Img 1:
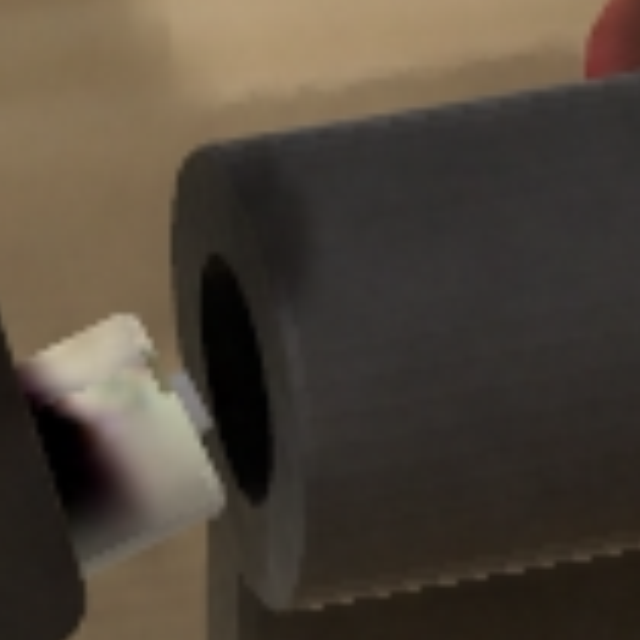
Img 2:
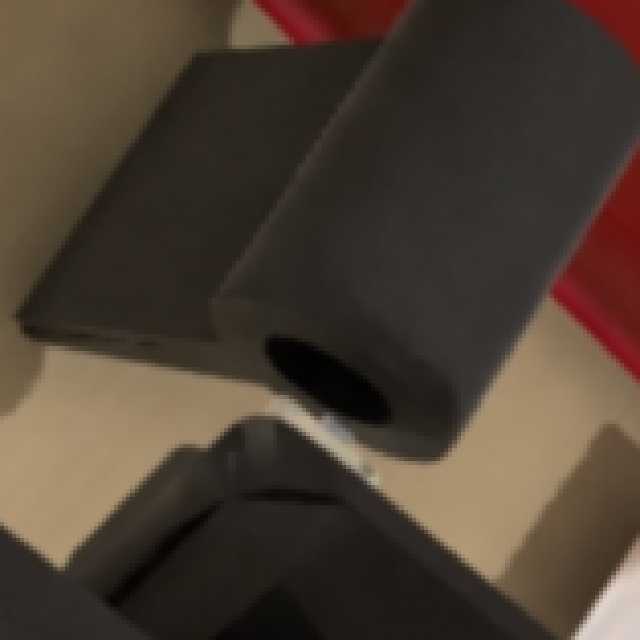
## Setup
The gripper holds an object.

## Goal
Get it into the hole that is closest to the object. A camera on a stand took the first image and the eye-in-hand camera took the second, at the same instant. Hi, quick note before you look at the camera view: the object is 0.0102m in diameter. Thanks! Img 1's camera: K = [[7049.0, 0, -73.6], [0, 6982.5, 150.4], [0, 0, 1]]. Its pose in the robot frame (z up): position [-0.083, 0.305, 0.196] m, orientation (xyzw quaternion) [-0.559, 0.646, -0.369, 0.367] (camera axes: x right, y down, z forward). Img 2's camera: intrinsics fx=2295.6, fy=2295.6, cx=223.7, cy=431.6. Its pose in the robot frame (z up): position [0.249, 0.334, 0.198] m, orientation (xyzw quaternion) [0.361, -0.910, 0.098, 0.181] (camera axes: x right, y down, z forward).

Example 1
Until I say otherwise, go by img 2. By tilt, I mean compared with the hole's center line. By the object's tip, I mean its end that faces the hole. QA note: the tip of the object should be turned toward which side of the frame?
Left
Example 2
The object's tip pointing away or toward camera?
toward
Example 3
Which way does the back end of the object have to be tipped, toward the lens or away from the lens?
Toward the lens
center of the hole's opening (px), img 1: [235, 379]
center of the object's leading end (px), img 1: [199, 398]
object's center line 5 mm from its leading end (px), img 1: [101, 445]
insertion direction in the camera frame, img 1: [0.97, -0.16, 0.19]
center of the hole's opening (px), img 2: [328, 382]
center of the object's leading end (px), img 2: [340, 425]
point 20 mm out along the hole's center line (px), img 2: [194, 592]
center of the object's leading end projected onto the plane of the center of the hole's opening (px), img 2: [356, 400]
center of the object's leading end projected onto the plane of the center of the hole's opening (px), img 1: [250, 389]
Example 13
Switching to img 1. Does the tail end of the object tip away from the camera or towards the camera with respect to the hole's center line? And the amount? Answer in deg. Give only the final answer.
away, 11°
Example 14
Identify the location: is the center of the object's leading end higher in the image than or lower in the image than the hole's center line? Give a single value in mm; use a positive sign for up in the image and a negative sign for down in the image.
-1
